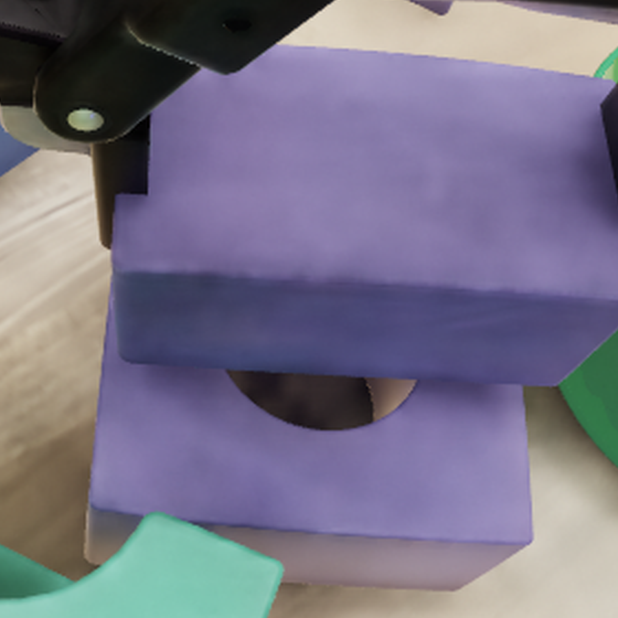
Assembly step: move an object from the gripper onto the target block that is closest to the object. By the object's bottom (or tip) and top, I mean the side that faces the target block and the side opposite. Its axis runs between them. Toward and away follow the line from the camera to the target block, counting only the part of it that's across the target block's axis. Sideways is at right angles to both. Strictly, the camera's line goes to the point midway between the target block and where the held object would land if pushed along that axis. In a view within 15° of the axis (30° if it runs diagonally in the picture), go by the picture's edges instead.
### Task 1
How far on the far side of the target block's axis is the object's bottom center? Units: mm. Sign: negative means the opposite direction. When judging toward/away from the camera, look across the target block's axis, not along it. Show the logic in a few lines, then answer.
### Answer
Bottom at [347, 272], target block at [322, 326]
Gap along the axis ≈ 10.0 mm
Pushed straight on, it lands at [333, 300]
Its miss has a component of 28.5 px further from the camera
Scale that way ≈ 4.75 px/mm
Offset = 28.5 / 4.75 = 6.0 mm
Final answer: 6.0

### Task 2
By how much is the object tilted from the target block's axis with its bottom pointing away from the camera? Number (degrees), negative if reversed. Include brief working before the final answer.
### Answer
Bottom at [347, 272]
30 mm back along its center line: [385, 185]
If it were straight, that would be at [394, 169]
The difference has a component of 17.4 px nearer to the camera
At about 5.15 px/mm, that's 17.4 / 5.15 = 3.4 mm
Its top leans asin(3.4 / 30) = 7° that way, so its bottom points further from the camera
Final answer: 7

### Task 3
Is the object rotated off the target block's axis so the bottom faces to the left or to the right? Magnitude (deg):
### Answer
0°

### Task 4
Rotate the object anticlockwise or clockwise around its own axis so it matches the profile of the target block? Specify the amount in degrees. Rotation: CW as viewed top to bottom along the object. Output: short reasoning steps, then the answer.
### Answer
Across its bottom, its midline runs from [124, 258] to [553, 286]
Matched to the target block, that would run from [125, 253] to [553, 291]
So it's rolled about 2° anticlockwise
Final answer: 2° clockwise

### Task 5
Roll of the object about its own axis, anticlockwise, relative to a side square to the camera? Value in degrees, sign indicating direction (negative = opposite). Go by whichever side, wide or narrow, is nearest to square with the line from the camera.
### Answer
23

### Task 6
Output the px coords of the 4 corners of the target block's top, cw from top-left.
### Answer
[126, 132], [503, 180], [537, 547], [84, 513]

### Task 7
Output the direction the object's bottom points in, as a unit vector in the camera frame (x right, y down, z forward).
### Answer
[-0.04, 0.39, 0.92]

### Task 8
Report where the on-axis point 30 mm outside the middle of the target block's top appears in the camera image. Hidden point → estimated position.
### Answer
[365, 235]

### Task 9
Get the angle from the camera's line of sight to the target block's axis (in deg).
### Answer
31
